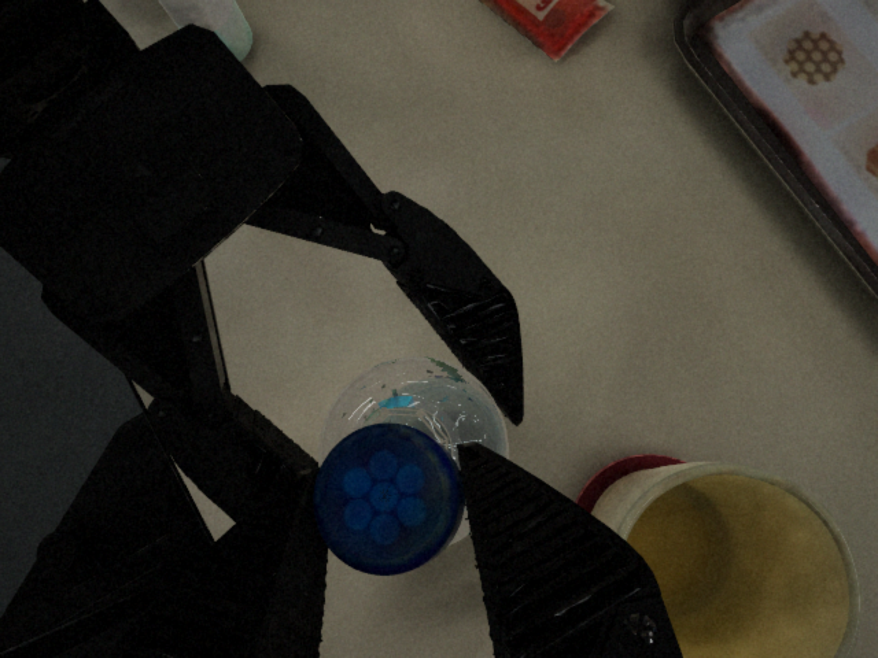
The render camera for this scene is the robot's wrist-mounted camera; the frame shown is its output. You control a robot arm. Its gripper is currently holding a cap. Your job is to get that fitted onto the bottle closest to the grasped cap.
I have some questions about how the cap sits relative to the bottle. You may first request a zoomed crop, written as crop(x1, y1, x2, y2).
crop(250, 360, 540, 650)
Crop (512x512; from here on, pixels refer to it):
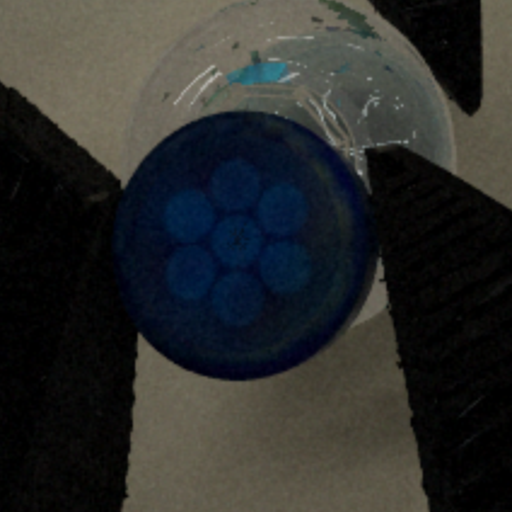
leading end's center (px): [258, 242]
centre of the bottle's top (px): [259, 168]
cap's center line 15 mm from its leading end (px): [238, 241]
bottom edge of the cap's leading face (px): [255, 372]
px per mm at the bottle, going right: 6.9
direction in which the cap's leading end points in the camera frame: [0.09, 0.27, 0.96]
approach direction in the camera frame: [0.07, 0.17, 0.98]
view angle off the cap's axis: 9°
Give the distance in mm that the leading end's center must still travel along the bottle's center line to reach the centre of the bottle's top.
Unclear when looking along the axis: about 12 to 29 mm. A side view would help.
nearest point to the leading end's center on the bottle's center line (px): [244, 171]
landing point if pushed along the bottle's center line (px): [272, 232]
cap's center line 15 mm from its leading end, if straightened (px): [241, 254]
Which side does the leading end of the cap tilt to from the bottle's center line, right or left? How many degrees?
right, 1°
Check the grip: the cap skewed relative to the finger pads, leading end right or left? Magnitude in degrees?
0°
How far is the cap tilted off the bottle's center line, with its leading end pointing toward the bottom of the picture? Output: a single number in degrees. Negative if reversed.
6
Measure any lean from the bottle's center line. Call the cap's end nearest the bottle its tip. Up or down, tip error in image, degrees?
Down 6°
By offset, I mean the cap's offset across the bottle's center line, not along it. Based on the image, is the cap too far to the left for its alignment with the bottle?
No
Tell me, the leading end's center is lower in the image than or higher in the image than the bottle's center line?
lower
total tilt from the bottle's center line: 6°
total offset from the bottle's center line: 9.1 mm
